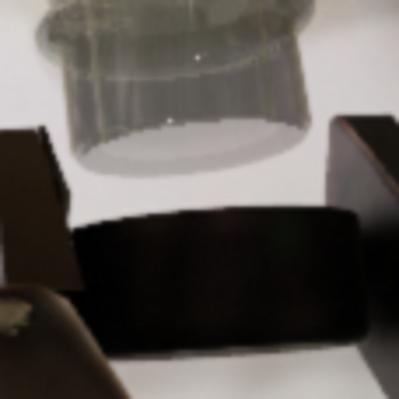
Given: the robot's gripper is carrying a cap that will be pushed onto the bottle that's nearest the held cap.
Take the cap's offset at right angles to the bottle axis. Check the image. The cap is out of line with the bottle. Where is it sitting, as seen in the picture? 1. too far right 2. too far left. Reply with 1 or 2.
1

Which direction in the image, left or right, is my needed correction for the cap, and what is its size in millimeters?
Left, 0.9 mm

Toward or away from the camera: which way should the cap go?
Toward the camera

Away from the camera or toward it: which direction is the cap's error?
Away from the camera.

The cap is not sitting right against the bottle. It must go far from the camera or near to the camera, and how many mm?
Near to the camera, by 3.4 mm.

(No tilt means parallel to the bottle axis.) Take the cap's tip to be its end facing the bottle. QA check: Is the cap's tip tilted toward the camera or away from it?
The tip is tilted 4° toward the camera.

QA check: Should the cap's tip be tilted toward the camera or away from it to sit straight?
The tip should be tilted 4° away from the camera.

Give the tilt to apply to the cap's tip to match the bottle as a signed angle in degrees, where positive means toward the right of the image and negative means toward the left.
-2°

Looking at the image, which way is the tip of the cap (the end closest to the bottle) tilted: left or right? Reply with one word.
right

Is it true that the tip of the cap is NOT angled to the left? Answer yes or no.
yes
